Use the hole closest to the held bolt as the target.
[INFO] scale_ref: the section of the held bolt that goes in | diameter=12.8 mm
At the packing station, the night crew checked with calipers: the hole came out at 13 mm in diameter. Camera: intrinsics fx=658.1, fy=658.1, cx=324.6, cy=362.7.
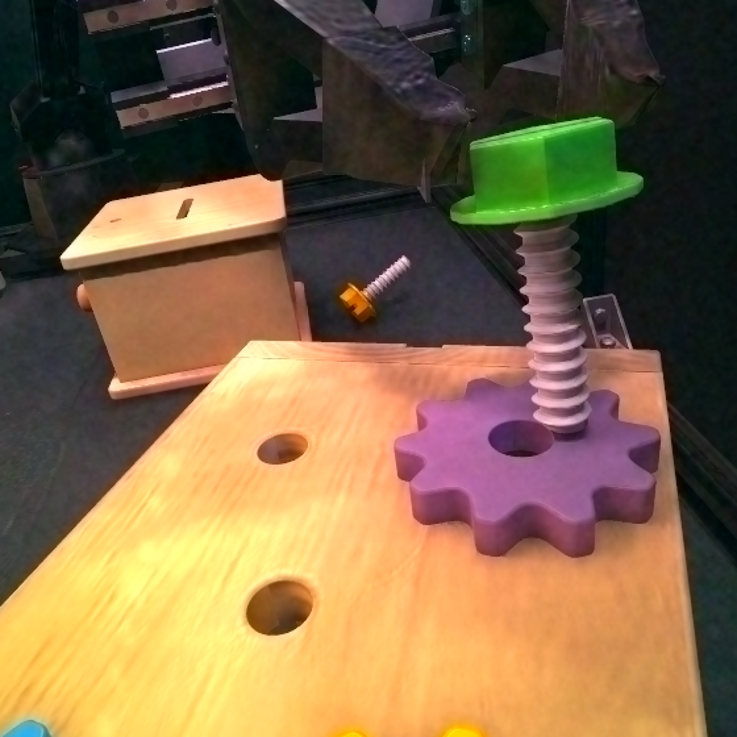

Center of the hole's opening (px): [520, 437]
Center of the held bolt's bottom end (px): [560, 422]
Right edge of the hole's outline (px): [554, 438]
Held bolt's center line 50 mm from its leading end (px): [539, 184]
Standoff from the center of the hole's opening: 0.14 cm
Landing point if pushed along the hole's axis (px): [560, 427]
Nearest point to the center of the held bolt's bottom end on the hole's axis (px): [520, 432]
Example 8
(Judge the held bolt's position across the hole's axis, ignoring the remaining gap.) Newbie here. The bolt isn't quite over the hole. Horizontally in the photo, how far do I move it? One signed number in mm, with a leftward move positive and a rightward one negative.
+8.1 mm
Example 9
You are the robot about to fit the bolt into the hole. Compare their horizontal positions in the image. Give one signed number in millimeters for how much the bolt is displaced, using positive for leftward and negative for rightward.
-8.1 mm
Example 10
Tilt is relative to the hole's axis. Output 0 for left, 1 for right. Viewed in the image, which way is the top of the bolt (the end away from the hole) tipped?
0
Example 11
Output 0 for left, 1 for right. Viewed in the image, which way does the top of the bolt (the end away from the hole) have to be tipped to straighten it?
1
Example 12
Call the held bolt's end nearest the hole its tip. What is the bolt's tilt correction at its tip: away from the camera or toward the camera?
The tip needs 7° away from the camera.
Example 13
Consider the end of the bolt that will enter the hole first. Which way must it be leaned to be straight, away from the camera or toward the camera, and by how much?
Away from the camera, 7°
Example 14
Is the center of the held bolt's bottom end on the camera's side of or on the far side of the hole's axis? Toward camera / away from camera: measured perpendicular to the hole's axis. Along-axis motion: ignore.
Far side
